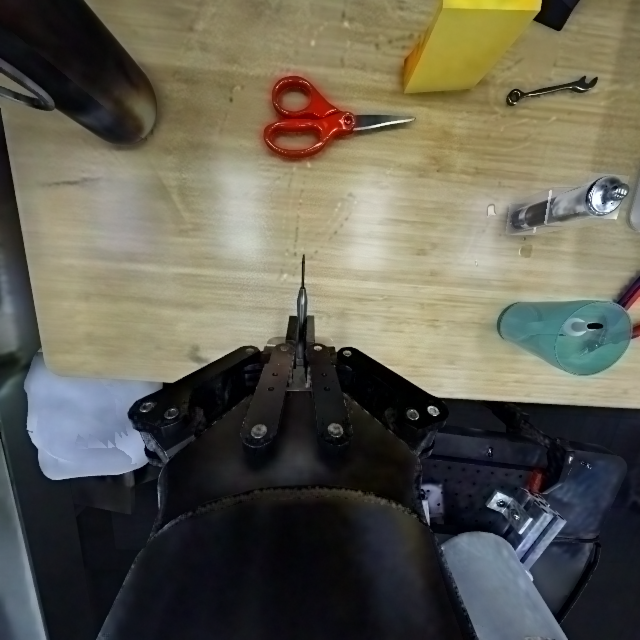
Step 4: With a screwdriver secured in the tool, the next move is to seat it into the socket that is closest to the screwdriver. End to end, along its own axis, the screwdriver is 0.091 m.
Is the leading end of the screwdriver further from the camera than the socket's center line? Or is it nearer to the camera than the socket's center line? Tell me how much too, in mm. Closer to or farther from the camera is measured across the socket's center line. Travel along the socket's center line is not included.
further, 3 mm

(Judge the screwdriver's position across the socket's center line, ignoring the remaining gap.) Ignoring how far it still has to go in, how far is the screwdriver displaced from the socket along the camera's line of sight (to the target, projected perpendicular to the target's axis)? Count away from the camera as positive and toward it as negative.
+3 mm
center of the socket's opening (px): (308, 377)
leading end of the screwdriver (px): (300, 363)
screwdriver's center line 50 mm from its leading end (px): (302, 310)
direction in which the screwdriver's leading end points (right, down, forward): [-0.07, 0.86, 0.50]
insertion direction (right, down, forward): [0.08, 0.85, 0.51]
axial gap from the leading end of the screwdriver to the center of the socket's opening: 15 mm
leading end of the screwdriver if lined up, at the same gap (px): (306, 364)
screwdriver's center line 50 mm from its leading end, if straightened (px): (292, 311)
